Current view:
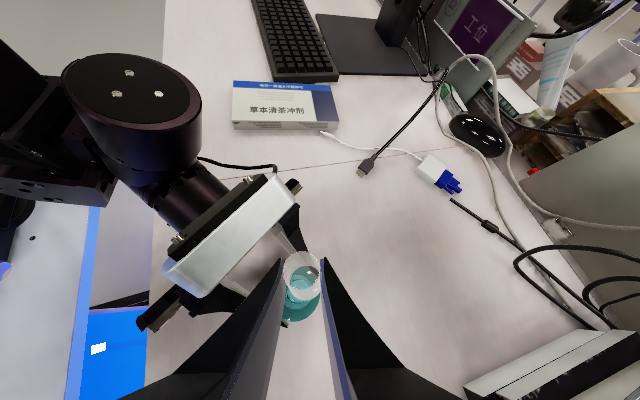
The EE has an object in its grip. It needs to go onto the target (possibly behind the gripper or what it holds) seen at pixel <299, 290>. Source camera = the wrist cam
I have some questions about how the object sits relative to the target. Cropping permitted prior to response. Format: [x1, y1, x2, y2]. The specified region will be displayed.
[250, 230, 350, 330]
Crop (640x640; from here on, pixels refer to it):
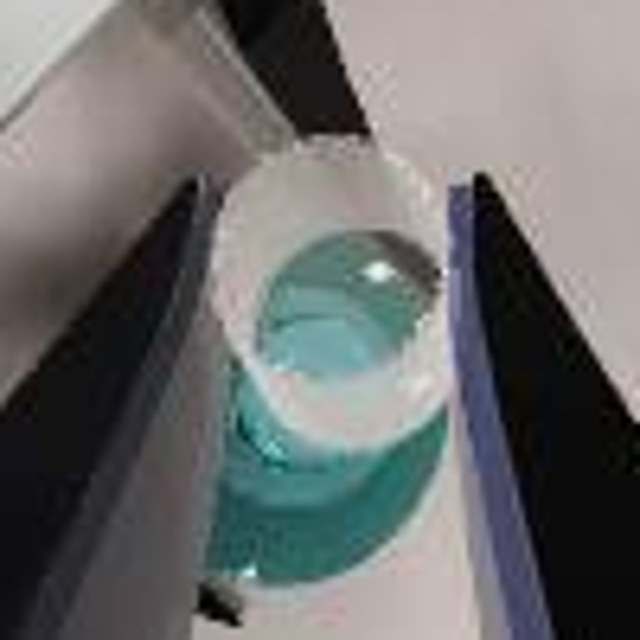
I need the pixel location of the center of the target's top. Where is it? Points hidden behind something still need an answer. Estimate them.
(316,388)
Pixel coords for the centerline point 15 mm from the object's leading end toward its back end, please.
(341,286)
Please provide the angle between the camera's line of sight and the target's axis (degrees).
3.9
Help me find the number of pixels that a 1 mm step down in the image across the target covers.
9.9
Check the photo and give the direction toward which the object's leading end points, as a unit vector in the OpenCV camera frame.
[0.03, 0.58, 0.81]
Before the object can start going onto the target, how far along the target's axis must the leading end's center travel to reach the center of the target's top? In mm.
Unclear when looking along the axis: roughly 23 to 39 mm. A side view would help.
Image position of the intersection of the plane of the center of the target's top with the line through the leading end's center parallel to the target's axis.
(335,345)
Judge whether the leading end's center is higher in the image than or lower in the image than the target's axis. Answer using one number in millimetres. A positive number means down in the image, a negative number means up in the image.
-4.4
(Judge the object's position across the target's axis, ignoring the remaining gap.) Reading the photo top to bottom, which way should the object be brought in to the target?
Toward the bottom
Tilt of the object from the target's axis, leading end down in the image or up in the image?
down
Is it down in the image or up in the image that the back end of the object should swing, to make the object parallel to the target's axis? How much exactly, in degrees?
9.9 degrees down
